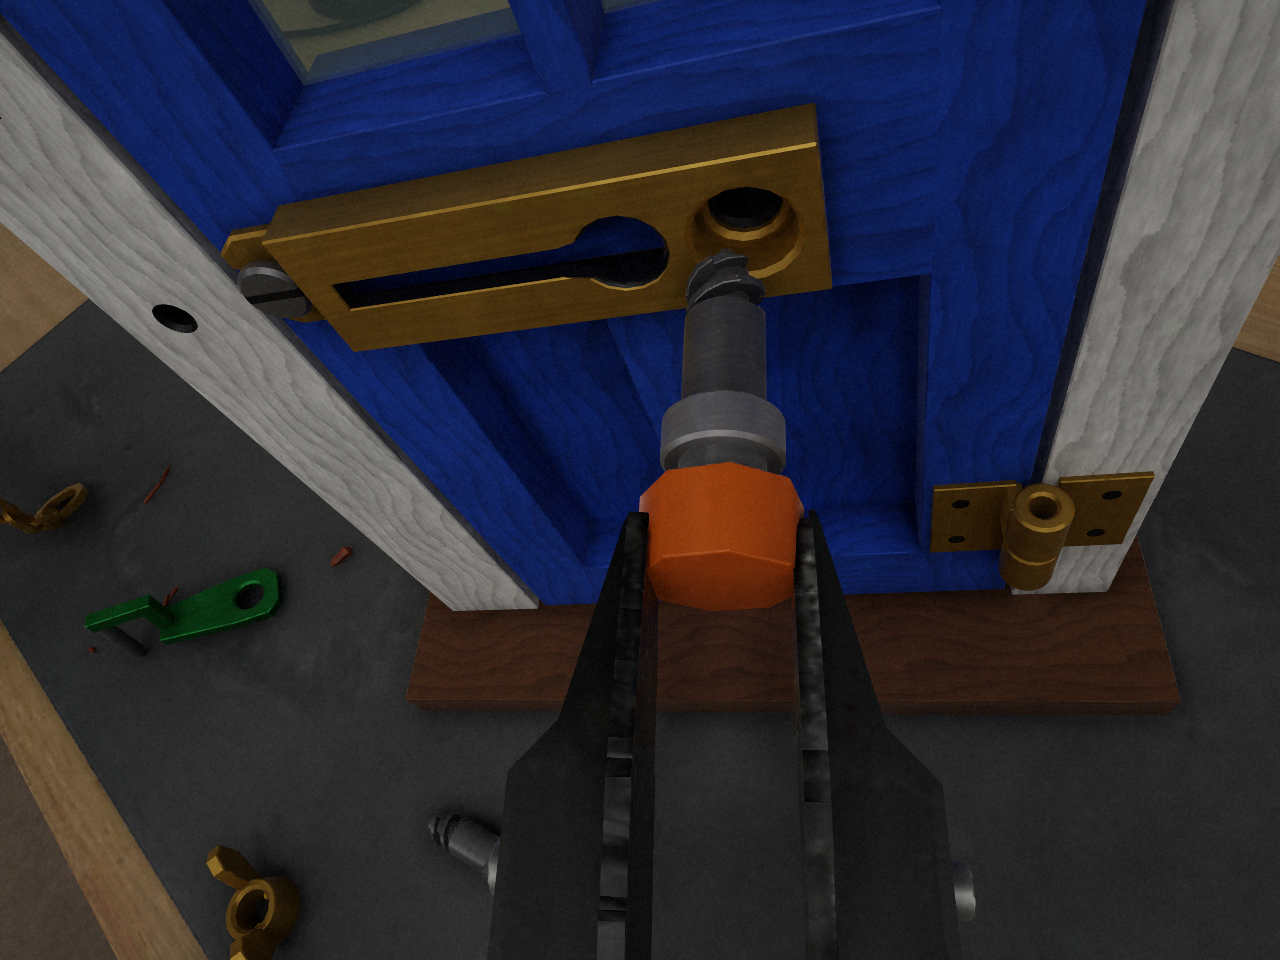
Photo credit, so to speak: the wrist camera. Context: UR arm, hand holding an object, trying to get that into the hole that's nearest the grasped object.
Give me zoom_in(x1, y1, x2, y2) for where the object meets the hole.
zoom_in(490, 50, 950, 510)
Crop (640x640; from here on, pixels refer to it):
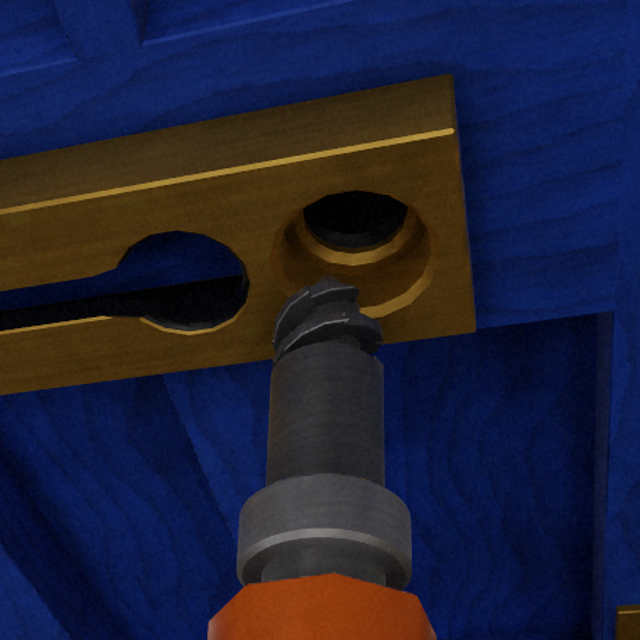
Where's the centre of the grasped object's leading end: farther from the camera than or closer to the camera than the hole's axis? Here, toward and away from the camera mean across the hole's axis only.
Closer
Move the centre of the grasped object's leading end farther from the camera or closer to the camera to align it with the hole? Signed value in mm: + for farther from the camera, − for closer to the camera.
2.7
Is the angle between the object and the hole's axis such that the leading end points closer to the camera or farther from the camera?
Closer
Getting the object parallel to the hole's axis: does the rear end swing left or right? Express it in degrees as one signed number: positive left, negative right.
0
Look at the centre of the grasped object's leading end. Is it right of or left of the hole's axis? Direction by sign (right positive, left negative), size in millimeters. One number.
-2.8
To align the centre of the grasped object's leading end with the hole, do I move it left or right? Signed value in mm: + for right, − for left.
2.8
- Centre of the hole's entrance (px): (354, 256)
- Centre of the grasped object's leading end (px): (328, 281)
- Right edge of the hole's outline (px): (431, 255)
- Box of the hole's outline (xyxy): [279, 195, 430, 311]
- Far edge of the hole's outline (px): (352, 313)
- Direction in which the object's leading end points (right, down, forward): [0.06, -0.89, 0.46]
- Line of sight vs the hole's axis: 42°
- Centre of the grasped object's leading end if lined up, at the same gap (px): (353, 299)
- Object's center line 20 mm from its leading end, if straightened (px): (324, 418)
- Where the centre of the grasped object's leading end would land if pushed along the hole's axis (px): (329, 238)
